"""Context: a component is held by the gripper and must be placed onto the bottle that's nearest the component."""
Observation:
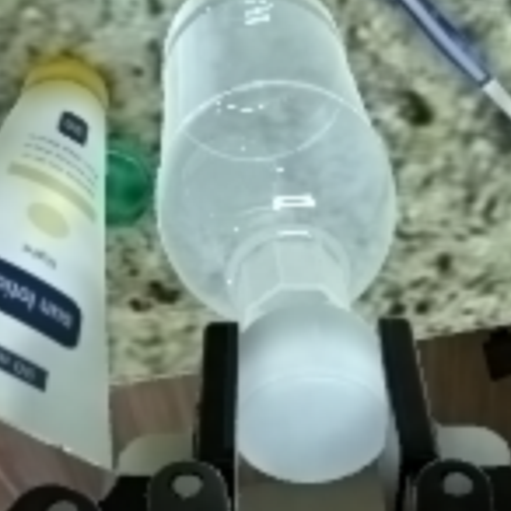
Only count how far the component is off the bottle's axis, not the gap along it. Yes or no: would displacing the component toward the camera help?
No

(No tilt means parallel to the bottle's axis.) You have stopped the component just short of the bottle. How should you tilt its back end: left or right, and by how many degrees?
Right, 5.1°

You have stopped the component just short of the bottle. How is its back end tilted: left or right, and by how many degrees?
Left, 5.1°

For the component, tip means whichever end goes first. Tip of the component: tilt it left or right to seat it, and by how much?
Left by 5.1°
